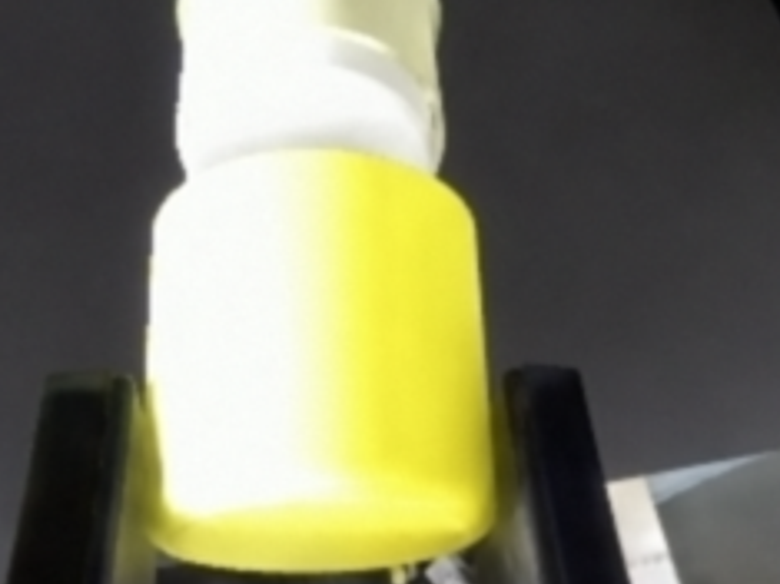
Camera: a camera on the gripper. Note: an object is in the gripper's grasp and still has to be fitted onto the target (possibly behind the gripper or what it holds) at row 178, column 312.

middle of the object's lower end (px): (316, 244)
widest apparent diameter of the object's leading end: 321 px
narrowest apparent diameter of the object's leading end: 167 px
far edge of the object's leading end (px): (317, 315)
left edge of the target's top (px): (183, 178)
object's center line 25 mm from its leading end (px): (320, 493)
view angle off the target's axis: 42°
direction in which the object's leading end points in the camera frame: [-0.04, -0.93, 0.36]
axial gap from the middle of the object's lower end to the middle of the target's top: 6.3 mm
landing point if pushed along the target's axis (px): (315, 199)
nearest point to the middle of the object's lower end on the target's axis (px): (313, 224)

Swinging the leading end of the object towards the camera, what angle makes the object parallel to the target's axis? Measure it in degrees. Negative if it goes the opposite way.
-14

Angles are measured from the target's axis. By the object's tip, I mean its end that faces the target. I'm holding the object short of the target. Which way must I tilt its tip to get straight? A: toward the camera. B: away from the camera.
B

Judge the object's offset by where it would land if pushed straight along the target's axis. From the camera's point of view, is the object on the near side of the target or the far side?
The far side.

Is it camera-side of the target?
No.
